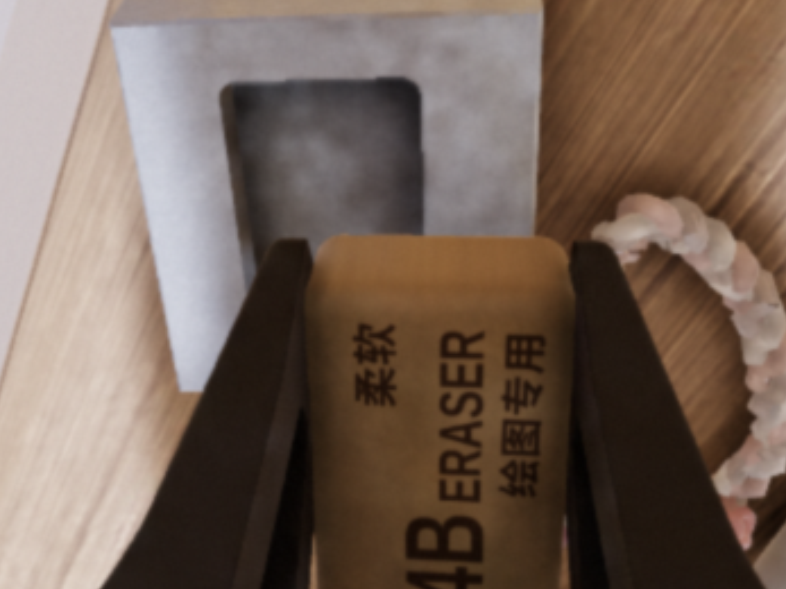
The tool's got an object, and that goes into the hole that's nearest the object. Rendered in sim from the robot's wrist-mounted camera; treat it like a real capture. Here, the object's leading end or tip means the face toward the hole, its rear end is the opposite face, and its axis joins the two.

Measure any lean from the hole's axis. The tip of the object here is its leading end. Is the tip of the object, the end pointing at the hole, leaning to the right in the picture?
Yes

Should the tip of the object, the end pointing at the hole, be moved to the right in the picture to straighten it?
No

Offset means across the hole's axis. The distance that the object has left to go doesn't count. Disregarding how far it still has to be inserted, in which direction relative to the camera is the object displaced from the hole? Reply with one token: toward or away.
toward

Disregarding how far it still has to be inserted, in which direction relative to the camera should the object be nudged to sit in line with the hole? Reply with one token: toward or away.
away

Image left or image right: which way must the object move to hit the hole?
Image left

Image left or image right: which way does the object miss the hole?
Image right

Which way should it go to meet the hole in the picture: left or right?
Left

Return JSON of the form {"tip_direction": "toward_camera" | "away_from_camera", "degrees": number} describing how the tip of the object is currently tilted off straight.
{"tip_direction": "away_from_camera", "degrees": 10}

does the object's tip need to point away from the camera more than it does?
no

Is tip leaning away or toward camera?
away
